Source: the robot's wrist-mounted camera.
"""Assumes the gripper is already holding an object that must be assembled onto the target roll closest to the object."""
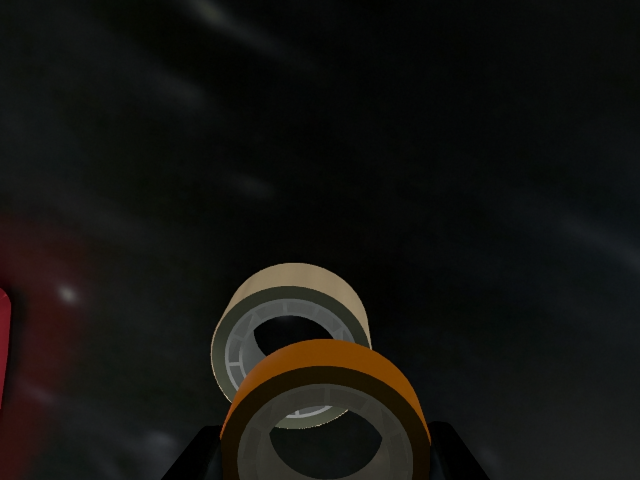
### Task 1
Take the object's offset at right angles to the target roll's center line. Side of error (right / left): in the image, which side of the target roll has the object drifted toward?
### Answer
Right
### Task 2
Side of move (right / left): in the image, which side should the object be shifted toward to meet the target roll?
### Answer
Left
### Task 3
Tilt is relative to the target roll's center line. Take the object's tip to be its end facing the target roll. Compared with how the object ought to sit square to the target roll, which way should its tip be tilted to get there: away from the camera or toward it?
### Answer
Toward it
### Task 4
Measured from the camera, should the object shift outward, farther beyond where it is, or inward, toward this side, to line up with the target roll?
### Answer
Inward
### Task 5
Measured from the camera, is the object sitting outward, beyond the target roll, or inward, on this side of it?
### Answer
Outward
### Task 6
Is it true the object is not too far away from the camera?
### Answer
No
